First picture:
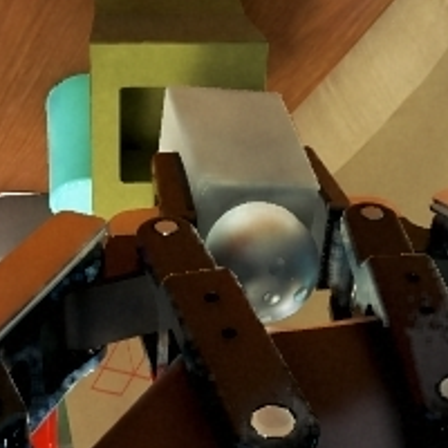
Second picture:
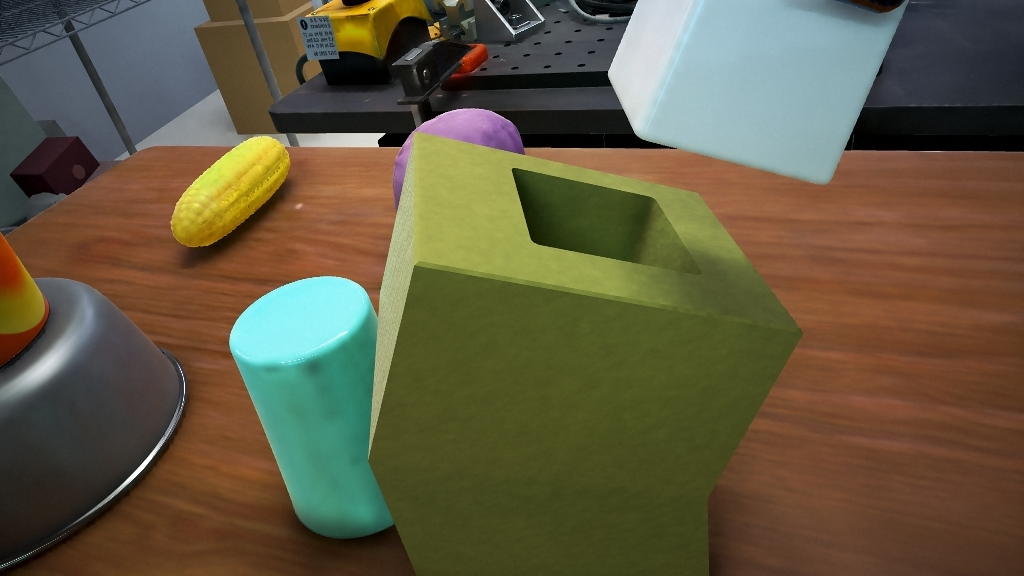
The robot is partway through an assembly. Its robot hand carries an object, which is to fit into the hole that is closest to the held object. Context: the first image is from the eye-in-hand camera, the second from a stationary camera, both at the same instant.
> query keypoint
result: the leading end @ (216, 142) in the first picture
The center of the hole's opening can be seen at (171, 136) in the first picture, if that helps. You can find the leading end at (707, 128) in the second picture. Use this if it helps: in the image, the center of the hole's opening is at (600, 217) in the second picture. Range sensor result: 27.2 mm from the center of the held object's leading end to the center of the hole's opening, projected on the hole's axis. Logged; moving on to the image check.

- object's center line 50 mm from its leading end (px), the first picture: (246, 225)
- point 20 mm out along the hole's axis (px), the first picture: (175, 159)
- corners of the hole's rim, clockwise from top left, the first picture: (119, 87), (225, 86), (219, 181), (119, 182)
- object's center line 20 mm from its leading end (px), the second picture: (753, 19)
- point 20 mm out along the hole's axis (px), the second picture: (633, 130)
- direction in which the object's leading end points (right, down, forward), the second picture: [-0.26, 0.82, 0.51]
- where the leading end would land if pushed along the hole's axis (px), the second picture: (654, 252)
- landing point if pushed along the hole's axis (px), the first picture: (206, 111)
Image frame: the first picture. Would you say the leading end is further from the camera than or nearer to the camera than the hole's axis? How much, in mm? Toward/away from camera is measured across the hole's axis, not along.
nearer, 6 mm
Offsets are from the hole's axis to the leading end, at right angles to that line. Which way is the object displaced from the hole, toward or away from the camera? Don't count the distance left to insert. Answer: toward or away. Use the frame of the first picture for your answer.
toward
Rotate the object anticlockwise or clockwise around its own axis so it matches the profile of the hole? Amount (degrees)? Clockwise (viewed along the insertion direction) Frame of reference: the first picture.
anticlockwise, 5°
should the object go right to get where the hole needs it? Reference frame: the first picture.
no
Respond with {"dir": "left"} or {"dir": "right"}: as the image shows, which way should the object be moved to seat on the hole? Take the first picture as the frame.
{"dir": "left"}
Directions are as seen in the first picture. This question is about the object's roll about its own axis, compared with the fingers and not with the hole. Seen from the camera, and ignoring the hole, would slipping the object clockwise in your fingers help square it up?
No
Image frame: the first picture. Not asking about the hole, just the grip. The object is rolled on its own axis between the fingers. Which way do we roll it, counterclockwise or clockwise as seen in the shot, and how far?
Counterclockwise, 6°
